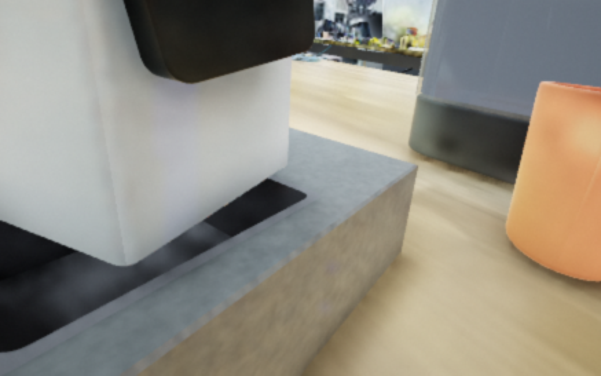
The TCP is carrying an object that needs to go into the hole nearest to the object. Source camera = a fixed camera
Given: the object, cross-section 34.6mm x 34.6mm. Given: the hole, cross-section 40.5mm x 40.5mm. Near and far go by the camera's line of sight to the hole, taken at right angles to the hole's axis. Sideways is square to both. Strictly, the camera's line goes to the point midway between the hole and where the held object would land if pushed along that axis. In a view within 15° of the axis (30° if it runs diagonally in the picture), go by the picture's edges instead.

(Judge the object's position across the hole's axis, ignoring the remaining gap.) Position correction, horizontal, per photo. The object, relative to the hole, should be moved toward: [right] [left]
Left

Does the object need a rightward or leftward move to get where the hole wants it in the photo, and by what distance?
Leftward, 1.9 mm

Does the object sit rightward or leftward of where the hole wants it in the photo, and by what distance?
Rightward, 1.9 mm

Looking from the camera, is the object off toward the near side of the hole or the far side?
Far side

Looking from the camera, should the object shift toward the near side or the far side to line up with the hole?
Near side

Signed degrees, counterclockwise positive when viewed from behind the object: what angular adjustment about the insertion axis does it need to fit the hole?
-13

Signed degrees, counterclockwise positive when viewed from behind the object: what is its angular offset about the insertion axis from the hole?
+13
